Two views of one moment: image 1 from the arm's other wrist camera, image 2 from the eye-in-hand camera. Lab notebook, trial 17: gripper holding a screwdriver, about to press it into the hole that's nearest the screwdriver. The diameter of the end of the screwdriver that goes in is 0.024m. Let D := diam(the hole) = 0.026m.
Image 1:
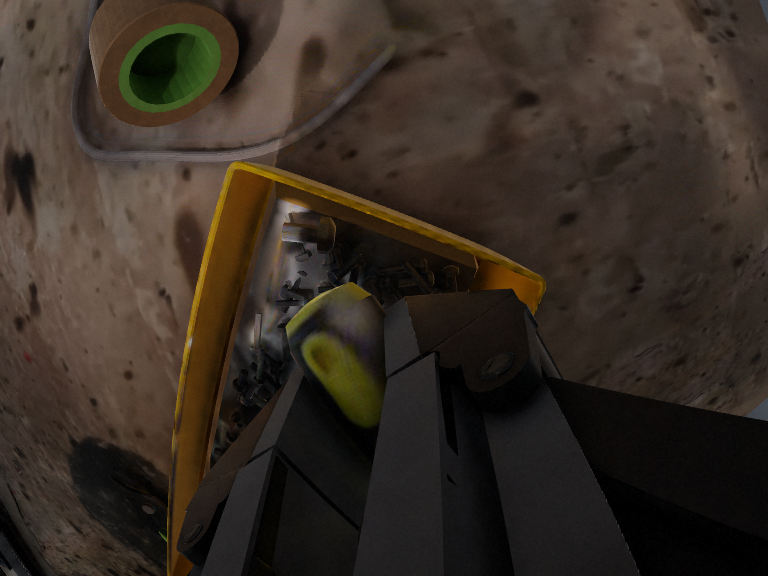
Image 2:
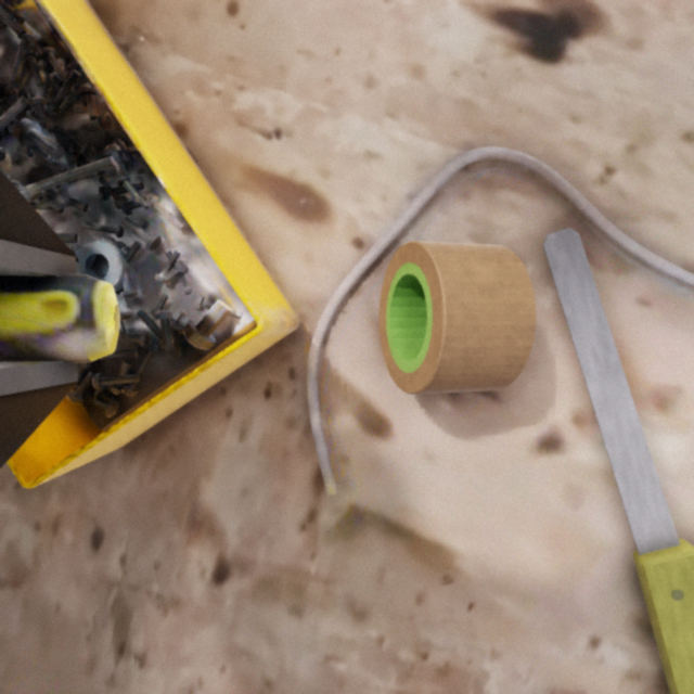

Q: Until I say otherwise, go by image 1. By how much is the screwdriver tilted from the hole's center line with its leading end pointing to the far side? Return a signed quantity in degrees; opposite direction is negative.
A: -7

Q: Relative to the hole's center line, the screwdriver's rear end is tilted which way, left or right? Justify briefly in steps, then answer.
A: Leading end at (315, 300)
20 mm back along its center line: (364, 370)
If it were straight, that would be at (362, 372)
The difference has a component of 3.2 px right
At about 4.36 px/mm, that's 3.2 / 4.36 = 0.7 mm
Its rear end leans asin(0.7 / 20) = 2° that way, so its leading end points left
So: right

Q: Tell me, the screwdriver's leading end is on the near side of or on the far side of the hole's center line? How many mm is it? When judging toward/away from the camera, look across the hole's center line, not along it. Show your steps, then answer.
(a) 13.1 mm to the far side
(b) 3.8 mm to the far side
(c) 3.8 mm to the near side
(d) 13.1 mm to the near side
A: Image 1: leading end at (315, 300), hole at (170, 70)
Image 2: leading end at (117, 318), hole at (407, 318)
Let g be the gap along the axis, d the offset away from image 1's camera, and s the offset to the right in image 1
s ≈ 4.0 mm
In image 1 it looks 58.5 mm out along the axis: 0.6 g + 0.8 d - 0.02 s = 58.5
In image 2 it looks 78.7 mm out along the axis: 0.91 g + 0.4 d + 0.12 s = 78.7
Solving: g = 80.2 mm, d = 13.1 mm
So: a

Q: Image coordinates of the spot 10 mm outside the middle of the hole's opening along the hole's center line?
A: (179, 88)

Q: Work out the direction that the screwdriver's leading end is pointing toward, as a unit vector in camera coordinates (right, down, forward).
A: [-0.57, -0.82, 0.06]

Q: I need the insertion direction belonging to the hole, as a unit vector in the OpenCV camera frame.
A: [-0.55, -0.82, 0.18]

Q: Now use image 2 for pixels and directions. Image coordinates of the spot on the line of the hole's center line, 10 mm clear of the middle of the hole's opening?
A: (375, 318)

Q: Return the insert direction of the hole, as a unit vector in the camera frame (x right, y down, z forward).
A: [0.95, -0.02, 0.32]

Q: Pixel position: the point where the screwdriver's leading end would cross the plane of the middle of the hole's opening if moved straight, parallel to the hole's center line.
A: (388, 318)

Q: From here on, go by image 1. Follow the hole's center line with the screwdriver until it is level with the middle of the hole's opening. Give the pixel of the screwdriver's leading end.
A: (196, 91)

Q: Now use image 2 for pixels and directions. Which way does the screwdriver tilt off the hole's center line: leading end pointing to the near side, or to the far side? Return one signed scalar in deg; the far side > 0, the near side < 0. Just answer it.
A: -7

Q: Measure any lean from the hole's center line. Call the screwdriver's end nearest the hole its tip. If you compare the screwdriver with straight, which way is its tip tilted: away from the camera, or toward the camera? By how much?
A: Toward the camera, 7 degrees
